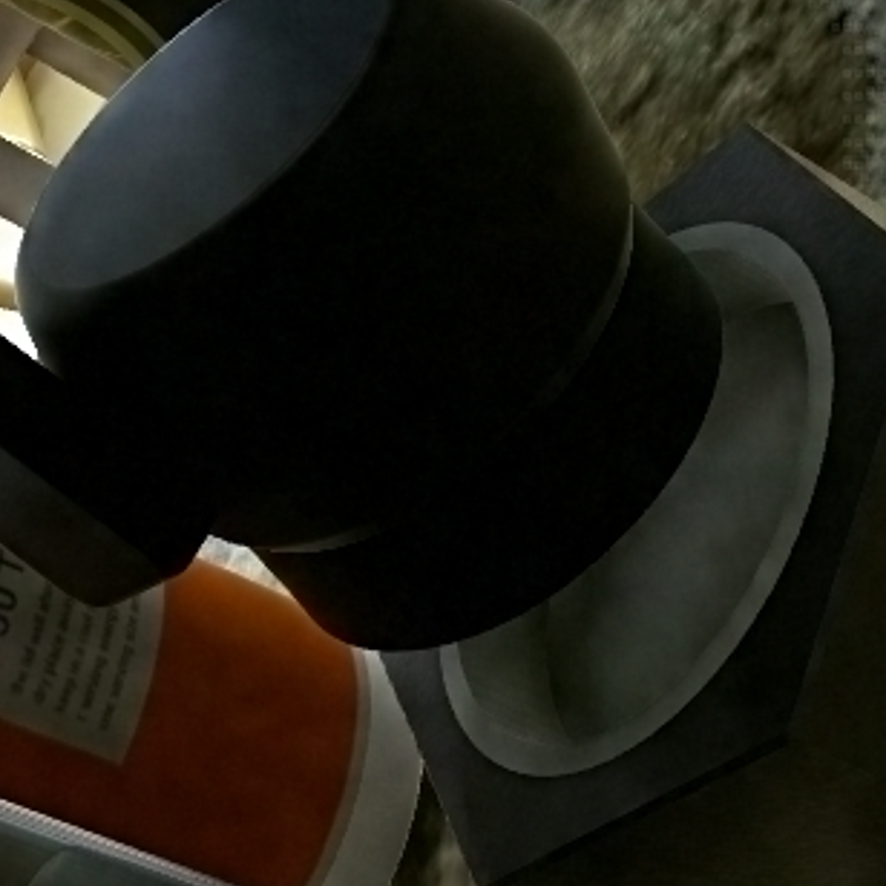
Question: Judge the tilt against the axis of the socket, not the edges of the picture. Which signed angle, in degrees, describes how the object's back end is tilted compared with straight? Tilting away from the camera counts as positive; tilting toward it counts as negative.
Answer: -7°

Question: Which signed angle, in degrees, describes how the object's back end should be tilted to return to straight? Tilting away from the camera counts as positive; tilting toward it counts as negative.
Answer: +7°

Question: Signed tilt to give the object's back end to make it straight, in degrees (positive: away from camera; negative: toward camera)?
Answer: +7°

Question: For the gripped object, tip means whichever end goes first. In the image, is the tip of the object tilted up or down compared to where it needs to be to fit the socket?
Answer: down

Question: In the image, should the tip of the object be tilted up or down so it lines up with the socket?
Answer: up

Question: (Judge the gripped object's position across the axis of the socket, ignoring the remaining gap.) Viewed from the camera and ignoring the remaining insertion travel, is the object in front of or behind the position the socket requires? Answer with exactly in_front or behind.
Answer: behind

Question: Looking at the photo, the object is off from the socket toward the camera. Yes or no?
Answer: No

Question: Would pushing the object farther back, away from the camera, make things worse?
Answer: Yes
